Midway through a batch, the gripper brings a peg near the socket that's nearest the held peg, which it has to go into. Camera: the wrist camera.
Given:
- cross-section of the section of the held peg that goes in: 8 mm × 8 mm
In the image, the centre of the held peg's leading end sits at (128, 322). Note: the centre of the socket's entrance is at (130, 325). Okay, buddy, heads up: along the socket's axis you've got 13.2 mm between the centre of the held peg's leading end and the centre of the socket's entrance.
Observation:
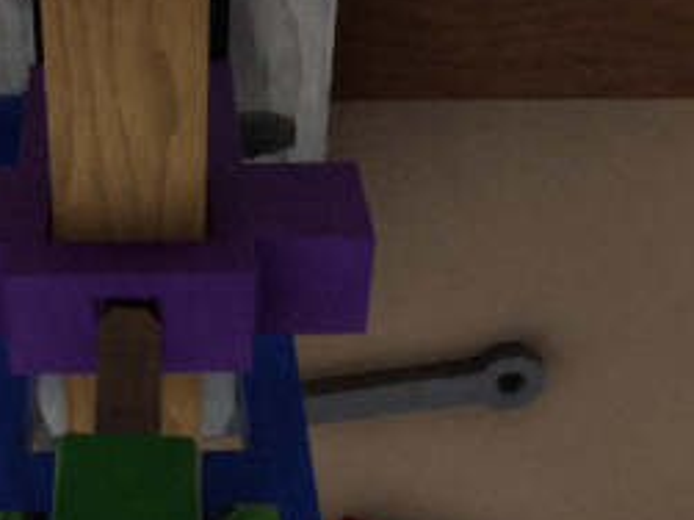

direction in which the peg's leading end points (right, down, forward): [-0.01, -0.64, 0.77]
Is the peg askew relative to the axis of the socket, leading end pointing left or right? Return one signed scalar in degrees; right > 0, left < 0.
0
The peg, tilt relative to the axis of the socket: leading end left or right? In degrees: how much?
0 deg
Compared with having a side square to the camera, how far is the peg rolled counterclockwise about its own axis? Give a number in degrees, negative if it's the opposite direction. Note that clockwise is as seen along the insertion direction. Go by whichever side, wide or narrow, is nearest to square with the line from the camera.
-1
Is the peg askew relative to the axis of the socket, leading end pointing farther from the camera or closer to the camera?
closer
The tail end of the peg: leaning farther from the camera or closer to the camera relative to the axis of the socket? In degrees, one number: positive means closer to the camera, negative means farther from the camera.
-3
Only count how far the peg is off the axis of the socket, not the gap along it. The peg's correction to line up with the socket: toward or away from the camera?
Away
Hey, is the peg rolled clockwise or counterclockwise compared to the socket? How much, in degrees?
clockwise, 3 deg
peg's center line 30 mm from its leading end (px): (125, 487)
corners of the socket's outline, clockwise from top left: (97, 299), (162, 299), (163, 350), (99, 351)
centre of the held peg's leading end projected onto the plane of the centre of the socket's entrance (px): (129, 265)
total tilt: 3 deg
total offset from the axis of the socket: 10.5 mm
